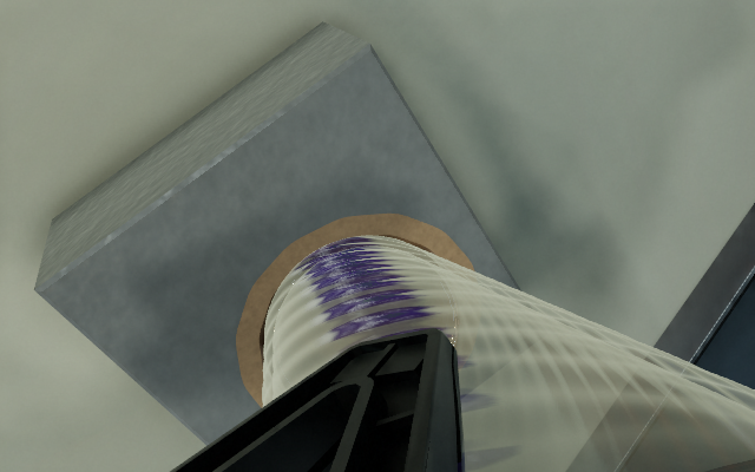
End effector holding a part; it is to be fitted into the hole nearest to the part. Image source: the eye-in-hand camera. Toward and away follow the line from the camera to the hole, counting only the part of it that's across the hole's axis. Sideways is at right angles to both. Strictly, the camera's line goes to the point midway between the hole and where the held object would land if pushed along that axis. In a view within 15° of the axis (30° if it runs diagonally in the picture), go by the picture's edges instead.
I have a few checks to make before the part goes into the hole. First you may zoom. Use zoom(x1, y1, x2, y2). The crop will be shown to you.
zoom(170, 122, 520, 472)
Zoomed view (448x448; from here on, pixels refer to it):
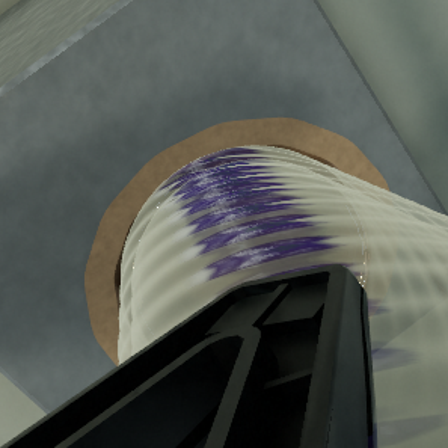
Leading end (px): (248, 268)
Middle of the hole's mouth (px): (249, 270)
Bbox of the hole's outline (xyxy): [116, 145, 374, 382]
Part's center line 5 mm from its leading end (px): (253, 276)
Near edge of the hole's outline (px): (188, 166)
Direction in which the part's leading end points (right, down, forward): [-0.23, -0.20, 0.95]
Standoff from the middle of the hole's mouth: 0.6 cm
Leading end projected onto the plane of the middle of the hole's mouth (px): (241, 256)
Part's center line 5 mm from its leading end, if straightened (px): (255, 279)
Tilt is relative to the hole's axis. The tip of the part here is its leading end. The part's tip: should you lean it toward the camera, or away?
toward
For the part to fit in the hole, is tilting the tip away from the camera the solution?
No
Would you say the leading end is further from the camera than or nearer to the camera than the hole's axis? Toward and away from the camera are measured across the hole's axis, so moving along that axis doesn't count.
Nearer
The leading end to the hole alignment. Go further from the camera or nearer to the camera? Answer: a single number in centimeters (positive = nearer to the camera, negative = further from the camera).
-0.4
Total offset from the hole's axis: 0.4 cm
